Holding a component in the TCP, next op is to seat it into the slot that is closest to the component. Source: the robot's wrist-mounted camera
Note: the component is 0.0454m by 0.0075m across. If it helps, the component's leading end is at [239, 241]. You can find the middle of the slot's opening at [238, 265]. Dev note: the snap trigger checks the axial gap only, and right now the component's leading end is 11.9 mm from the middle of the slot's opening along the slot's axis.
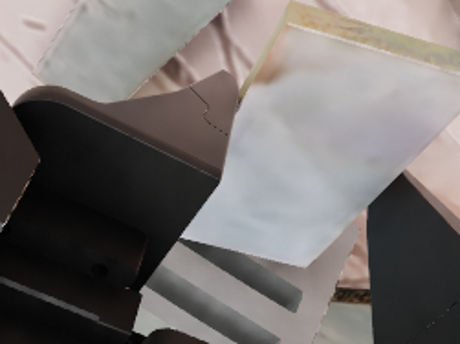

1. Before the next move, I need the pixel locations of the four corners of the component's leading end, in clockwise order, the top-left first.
[169, 214], [307, 247], [305, 268], [165, 235]
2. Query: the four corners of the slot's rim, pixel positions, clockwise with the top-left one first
[183, 217], [305, 292], [294, 315], [170, 237]
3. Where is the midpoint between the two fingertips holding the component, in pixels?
[313, 132]
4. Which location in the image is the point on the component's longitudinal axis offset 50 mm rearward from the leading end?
[298, 163]
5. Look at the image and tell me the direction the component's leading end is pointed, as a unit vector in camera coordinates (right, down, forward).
[-0.35, 0.54, 0.77]
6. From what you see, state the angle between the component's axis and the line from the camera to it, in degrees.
29°
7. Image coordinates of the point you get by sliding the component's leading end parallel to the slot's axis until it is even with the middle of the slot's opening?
[227, 257]
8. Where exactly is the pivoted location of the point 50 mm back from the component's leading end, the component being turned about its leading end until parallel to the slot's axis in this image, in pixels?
[302, 159]
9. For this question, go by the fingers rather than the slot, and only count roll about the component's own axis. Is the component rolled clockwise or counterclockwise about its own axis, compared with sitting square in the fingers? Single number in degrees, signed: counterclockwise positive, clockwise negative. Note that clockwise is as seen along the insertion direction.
8
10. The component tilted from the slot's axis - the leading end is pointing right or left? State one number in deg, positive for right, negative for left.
1
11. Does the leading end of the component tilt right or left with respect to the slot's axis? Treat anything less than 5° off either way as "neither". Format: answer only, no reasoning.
neither
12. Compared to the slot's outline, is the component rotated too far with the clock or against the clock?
against
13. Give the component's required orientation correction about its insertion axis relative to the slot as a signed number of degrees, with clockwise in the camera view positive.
20°
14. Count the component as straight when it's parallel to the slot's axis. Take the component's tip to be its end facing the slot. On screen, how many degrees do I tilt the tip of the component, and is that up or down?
2°, down
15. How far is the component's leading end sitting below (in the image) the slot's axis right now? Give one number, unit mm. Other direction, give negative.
-2.2
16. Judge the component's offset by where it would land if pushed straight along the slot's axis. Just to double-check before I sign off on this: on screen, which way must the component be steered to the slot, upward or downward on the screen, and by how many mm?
Downward, 2.2 mm
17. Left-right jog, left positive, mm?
-4.0 mm
